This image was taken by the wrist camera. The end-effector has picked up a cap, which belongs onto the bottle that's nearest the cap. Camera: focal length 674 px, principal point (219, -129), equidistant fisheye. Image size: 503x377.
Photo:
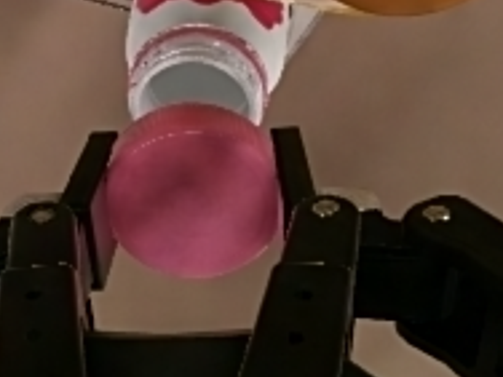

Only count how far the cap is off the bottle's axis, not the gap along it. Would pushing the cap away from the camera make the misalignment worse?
Yes

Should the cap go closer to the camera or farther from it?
Closer

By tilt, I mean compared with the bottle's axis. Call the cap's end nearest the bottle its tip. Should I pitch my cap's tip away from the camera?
No.

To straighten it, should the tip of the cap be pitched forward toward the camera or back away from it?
The tip should be pitched forward toward the camera.

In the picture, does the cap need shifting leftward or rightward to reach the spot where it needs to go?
It needs shifting leftward.

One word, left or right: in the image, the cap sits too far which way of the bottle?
right
